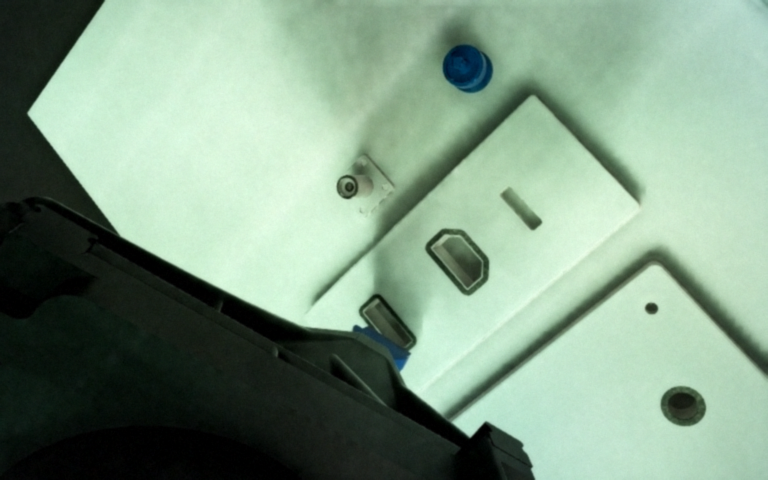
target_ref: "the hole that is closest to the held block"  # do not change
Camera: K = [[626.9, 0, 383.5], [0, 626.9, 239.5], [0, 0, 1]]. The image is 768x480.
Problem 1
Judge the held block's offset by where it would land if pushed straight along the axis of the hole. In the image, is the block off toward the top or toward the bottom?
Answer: Bottom

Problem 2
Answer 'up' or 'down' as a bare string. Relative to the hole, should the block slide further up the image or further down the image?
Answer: up

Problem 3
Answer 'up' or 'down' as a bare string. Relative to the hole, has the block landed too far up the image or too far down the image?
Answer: down

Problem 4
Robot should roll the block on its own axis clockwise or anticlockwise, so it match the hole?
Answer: clockwise

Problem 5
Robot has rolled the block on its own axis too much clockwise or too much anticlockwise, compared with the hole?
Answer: anticlockwise

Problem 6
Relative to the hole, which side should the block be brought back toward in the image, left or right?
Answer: Left

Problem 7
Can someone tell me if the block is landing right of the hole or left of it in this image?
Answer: It's landing right of it.
